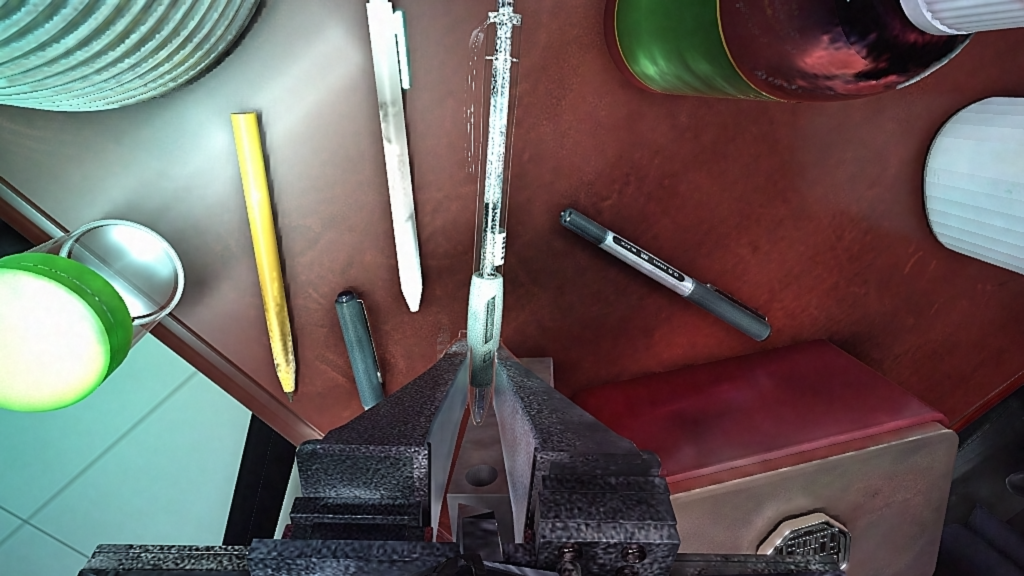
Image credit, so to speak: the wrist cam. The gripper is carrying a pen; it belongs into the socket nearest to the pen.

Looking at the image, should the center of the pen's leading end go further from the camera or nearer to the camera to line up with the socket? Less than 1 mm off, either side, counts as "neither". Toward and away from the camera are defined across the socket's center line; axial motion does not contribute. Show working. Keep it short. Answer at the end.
Leading end at (477, 423), socket at (481, 475)
Gap along the axis ≈ 20.5 mm
Pushed straight in, it lands at (482, 470)
Its miss has a component of 4.5 px further from the camera
Scale that way ≈ 1.78 px/mm
Offset = 4.5 / 1.78 = 2.5 mm
=> nearer
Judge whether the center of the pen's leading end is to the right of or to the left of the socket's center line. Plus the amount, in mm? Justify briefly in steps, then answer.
Leading end at (477, 423), socket at (481, 475)
Gap along the axis ≈ 20.5 mm
Pushed straight in, it lands at (482, 470)
Its miss has a component of 1.7 px to the right
Scale that way ≈ 2.74 px/mm
Offset = 1.7 / 2.74 = 0.6 mm
=> 0.6 mm right
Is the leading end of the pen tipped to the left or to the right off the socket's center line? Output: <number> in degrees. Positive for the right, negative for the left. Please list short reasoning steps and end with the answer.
Leading end at (477, 423)
50 mm back along its center line: (486, 292)
If it were straight, that would be at (463, 293)
The difference has a component of 23.3 px to the right
At about 3.08 px/mm, that's 23.3 / 3.08 = 7.6 mm
Its tail end leans asin(7.6 / 50) = 9° that way, so its leading end points to the left
=> -9
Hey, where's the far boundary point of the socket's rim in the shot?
(480, 465)
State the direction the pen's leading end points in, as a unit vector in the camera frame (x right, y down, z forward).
[-0.08, 0.94, 0.34]
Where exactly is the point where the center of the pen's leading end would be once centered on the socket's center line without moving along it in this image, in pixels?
(476, 427)
